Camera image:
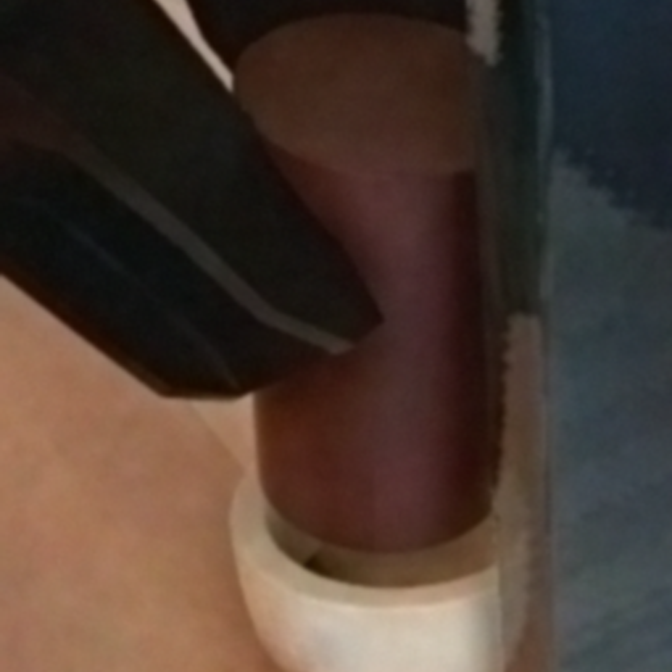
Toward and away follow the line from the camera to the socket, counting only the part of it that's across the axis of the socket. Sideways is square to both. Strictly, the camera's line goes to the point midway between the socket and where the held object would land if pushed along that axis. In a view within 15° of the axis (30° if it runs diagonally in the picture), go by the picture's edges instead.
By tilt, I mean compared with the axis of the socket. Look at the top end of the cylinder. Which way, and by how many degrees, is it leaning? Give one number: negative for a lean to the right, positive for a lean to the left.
-7°

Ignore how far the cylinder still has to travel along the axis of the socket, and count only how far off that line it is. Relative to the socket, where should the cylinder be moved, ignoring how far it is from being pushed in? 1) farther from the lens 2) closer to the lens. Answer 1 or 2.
1

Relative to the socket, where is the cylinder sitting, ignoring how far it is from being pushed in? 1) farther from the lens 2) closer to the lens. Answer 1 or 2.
2

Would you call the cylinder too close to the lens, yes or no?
Yes

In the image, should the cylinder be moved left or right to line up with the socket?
Right

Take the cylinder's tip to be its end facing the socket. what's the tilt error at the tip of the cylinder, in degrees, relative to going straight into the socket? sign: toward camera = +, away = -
-8°
